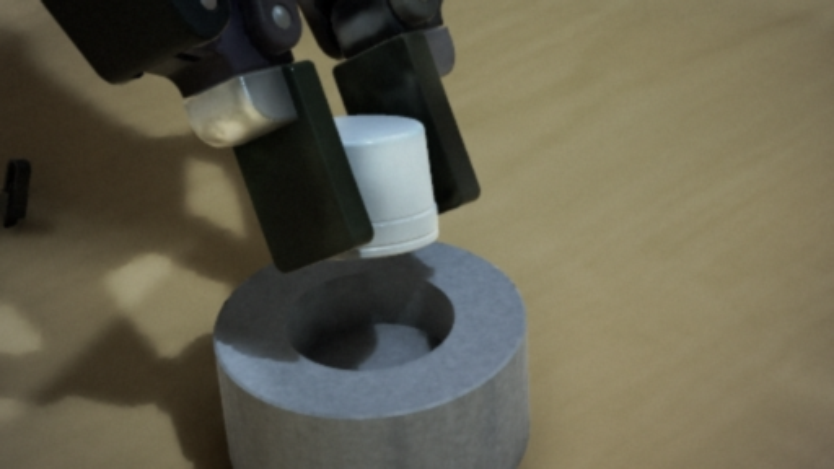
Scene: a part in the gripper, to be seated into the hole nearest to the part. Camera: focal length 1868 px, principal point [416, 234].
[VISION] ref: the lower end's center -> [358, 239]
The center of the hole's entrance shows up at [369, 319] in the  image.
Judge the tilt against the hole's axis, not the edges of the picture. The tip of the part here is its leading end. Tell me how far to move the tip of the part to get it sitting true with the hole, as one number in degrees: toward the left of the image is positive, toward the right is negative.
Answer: -1.6°
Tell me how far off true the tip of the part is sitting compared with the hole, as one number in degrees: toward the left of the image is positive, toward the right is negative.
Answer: 1.6°
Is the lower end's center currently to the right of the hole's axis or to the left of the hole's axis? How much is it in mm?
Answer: left, 0.9 mm
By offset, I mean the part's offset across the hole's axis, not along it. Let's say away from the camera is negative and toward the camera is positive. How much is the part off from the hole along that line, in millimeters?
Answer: +2.2 mm
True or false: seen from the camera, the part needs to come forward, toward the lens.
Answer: False
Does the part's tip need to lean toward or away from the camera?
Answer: It needs to lean away from the camera.
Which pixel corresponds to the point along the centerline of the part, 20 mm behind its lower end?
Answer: [352, 143]
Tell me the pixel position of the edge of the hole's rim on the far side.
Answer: [365, 272]
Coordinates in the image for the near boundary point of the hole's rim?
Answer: [374, 370]
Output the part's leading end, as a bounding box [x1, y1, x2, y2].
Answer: [277, 221, 438, 260]
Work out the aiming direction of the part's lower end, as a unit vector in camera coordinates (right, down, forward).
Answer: [0.05, 0.97, 0.24]
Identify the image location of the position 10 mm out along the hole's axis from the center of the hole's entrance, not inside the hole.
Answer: [365, 279]
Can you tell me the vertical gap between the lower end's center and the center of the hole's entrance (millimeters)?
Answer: 21.4 mm
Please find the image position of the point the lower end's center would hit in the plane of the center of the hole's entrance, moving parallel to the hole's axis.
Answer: [365, 325]
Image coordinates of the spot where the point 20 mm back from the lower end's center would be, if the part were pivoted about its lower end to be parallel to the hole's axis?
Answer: [350, 155]
